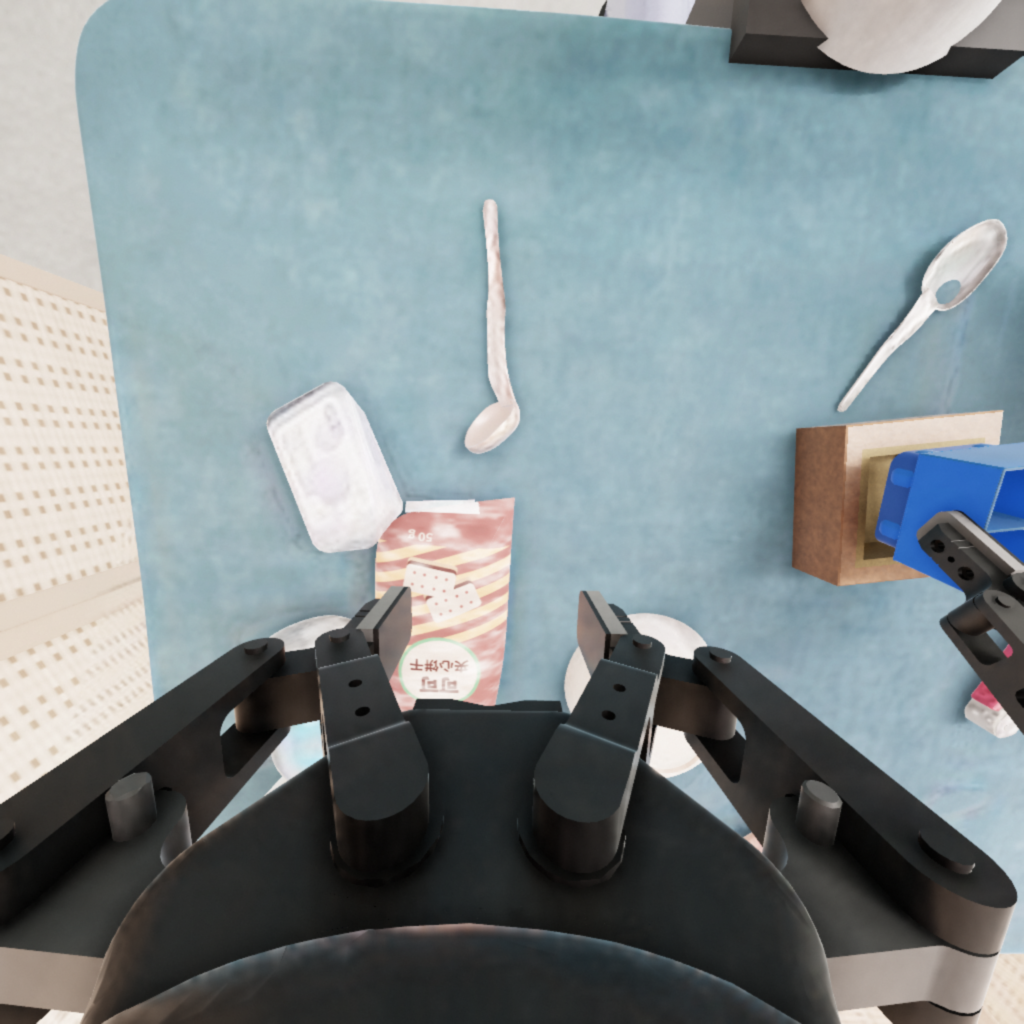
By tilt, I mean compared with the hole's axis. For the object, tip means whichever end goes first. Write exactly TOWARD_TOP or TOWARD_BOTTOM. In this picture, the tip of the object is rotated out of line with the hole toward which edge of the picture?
TOWARD_TOP
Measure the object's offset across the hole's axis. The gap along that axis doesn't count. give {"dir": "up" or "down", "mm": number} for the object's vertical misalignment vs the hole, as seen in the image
{"dir": "up", "mm": 6.9}
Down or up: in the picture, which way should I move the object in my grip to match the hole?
down
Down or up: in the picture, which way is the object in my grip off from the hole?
up
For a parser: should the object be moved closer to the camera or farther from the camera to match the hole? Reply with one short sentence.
It should be moved farther from the camera.
